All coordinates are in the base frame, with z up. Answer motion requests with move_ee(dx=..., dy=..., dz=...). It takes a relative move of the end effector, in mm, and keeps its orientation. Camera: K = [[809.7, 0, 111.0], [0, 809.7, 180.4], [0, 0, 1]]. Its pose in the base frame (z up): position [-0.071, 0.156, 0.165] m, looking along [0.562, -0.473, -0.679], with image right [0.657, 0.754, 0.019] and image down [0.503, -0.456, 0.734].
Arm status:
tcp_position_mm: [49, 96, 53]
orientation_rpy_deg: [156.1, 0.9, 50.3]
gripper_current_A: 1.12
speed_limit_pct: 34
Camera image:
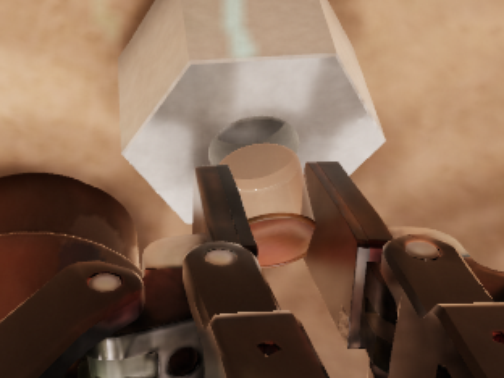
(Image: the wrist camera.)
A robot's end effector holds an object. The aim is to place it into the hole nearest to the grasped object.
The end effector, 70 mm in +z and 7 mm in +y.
move_ee(dx=0, dy=7, dz=70)
